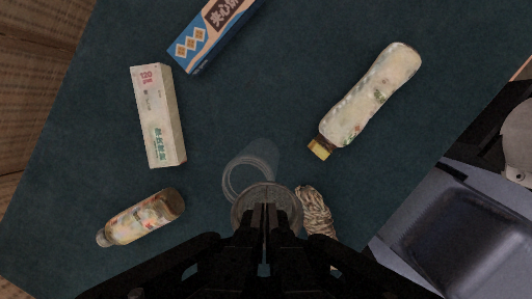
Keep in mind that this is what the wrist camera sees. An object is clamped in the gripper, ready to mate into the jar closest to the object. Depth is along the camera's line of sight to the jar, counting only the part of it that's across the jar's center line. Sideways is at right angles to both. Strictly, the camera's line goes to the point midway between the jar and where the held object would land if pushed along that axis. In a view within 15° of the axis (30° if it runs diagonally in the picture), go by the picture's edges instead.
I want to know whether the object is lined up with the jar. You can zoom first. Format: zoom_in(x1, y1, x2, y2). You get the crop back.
zoom_in(160, 80, 350, 270)
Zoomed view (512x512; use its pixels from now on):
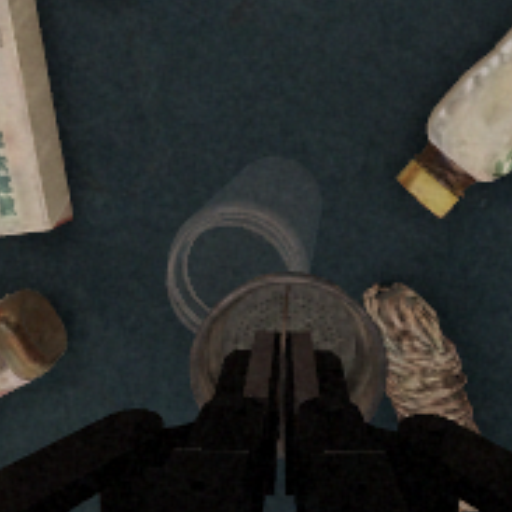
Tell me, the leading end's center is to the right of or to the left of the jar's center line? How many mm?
26.4 mm right
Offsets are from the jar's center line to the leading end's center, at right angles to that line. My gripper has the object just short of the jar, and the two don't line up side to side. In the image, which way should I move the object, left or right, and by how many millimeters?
Left, 26.4 mm
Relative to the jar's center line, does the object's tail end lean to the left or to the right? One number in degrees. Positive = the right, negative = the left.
+5
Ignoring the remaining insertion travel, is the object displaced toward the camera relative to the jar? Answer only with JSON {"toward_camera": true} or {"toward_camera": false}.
{"toward_camera": true}
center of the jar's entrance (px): (230, 284)
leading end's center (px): (288, 345)
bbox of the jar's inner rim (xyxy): [171, 226, 289, 341]
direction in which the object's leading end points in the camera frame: [0.00, -0.20, 0.98]
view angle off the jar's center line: 21°
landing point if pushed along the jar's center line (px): (308, 251)
